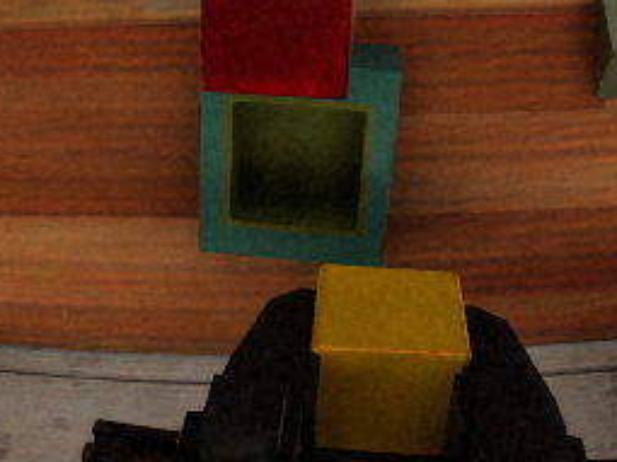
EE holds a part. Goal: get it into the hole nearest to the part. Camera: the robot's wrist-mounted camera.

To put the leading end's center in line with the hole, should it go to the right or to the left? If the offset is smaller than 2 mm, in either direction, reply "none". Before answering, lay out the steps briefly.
Leading end at [383, 323], hole at [296, 168]
Gap along the axis ≈ 45.2 mm
Pushed straight in, it lands at [382, 222]
Its miss has a component of 90.1 px to the right
Scale that way ≈ 3.91 px/mm
Offset = 90.1 / 3.91 = 23.0 mm
So: Left

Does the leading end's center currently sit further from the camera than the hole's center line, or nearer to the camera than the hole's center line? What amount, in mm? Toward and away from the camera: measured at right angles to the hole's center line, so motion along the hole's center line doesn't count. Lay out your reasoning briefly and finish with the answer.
Leading end at [383, 323], hole at [296, 168]
Gap along the axis ≈ 45.2 mm
Pushed straight in, it lands at [382, 222]
Its miss has a component of 47.3 px further from the camera
Scale that way ≈ 3.46 px/mm
Offset = 47.3 / 3.46 = 13.7 mm
So: Further, 13.7 mm

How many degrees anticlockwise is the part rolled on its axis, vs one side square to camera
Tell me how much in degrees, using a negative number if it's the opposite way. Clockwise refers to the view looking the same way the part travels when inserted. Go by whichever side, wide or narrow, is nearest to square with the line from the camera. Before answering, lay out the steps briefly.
Across its leading end, its midline runs from [315, 319] to [450, 326]
Square to the camera, that would run from [316, 324] to [451, 321]
So it's rolled about 6° clockwise
So: -6
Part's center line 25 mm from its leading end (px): [385, 399]
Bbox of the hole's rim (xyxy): [230, 100, 367, 231]
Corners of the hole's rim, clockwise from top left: [232, 100], [367, 111], [356, 231], [230, 220]
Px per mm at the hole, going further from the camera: 3.6
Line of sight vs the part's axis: 36°
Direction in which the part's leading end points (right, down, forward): [0.02, -0.32, 0.95]
